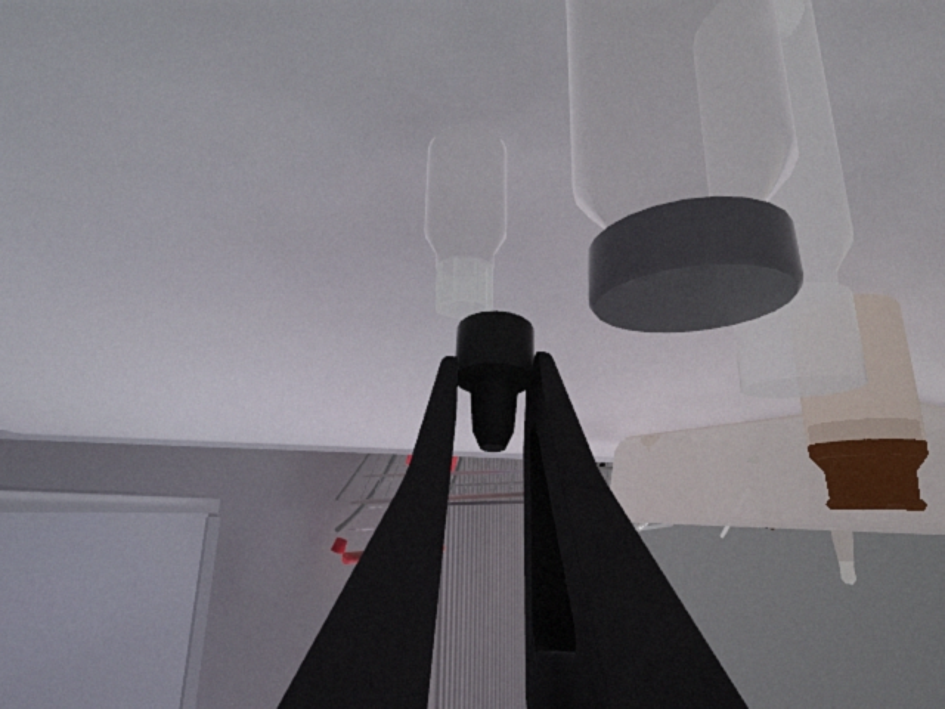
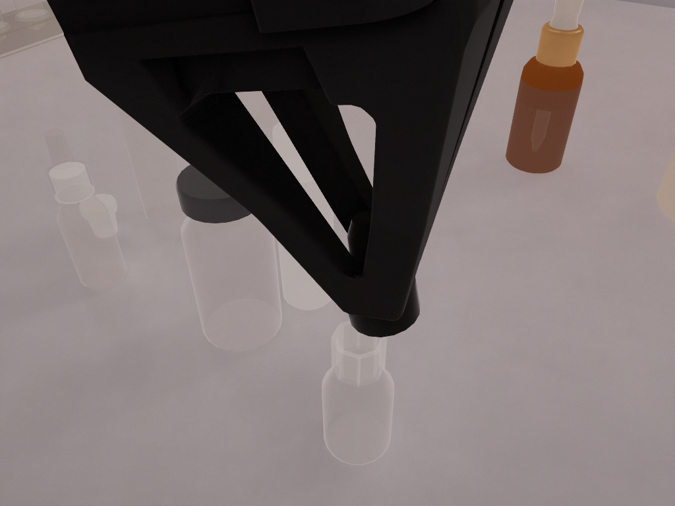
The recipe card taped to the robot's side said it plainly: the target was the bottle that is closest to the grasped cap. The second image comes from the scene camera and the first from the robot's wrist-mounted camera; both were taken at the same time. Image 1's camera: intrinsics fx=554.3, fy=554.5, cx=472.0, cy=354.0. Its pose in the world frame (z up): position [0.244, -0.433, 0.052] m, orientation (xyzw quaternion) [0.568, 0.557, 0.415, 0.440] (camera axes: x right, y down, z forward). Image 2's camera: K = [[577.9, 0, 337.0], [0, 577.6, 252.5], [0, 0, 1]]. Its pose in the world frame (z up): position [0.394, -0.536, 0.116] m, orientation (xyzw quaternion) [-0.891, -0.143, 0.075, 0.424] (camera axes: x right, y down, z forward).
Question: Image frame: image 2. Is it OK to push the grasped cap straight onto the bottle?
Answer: Not yet. Tilt the grasped cap's tail end 11 degrees right and 3 degrees towards the camera, pivoting on its leading end. Shift the grasped cap 6.2 mm left and 5.9 mm towards the camera. Then slide it straight on.
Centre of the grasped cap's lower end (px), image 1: [495, 330]
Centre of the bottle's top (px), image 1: [464, 309]
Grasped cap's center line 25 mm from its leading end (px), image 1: [494, 430]
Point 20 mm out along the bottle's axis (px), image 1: [462, 393]
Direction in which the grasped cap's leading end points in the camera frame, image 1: [0.02, -0.89, 0.46]
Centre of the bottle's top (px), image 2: [359, 337]
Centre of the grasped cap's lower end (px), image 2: [384, 311]
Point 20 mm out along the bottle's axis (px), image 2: [360, 278]
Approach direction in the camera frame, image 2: [0.01, 0.78, 0.63]
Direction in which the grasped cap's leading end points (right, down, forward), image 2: [0.20, 0.80, 0.56]
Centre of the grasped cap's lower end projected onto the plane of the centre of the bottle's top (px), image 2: [383, 321]
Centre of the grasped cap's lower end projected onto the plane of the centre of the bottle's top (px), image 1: [495, 316]
